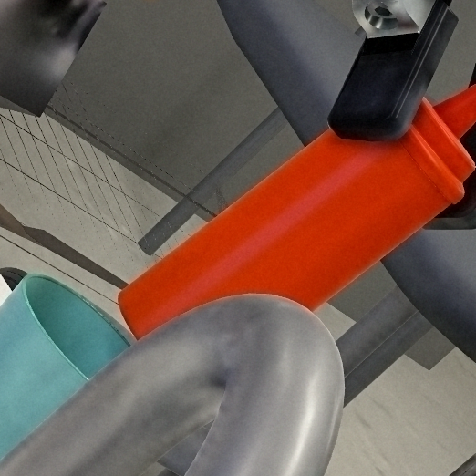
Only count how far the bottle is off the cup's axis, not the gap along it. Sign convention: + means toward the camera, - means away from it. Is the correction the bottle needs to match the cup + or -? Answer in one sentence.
The correction is +.
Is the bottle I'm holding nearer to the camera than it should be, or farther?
It's farther than it should be.
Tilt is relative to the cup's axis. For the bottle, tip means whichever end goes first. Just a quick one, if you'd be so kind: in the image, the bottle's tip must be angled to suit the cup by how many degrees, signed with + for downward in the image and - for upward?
+6°
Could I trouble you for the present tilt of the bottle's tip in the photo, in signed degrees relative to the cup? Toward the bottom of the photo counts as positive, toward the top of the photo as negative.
-6°
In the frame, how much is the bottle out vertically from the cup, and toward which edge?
12 mm, toward the bottom edge
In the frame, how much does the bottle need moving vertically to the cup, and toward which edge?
12 mm, toward the top edge
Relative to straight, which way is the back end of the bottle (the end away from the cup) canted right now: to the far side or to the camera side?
Far side
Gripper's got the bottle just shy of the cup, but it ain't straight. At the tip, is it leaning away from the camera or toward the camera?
Toward
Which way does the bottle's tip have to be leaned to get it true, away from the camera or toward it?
Away
